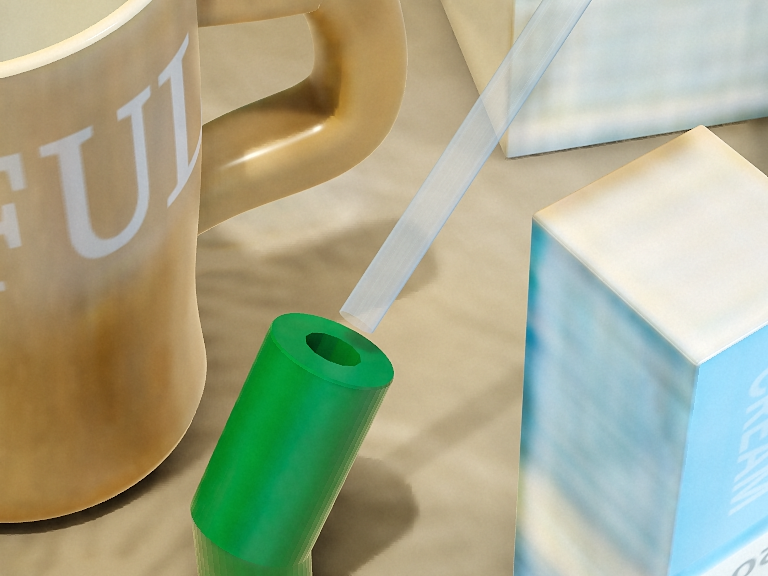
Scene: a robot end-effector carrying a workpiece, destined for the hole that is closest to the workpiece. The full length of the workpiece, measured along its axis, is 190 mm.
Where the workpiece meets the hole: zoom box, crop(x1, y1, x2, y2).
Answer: crop(260, 180, 480, 400)
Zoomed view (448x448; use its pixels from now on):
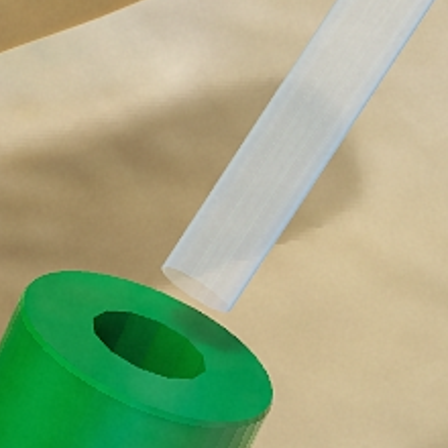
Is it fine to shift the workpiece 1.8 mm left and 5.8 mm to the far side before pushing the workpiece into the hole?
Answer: No. That move goes the wrong way. Swing the workpiece's back end 8 deg left and 10 deg to the near side, pivoting on its leading end. Move the workpiece 1.8 mm left and 5.8 mm to the near side. Then slide it straight in.
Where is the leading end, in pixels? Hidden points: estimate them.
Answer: (195, 289)
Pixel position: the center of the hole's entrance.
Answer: (149, 344)
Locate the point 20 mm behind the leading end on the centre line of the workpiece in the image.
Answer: (306, 119)
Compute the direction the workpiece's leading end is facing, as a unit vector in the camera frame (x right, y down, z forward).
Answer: [-0.54, 0.82, 0.19]
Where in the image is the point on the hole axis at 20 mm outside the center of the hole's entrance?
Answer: (230, 169)
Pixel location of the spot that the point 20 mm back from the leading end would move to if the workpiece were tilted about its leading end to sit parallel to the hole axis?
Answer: (277, 114)
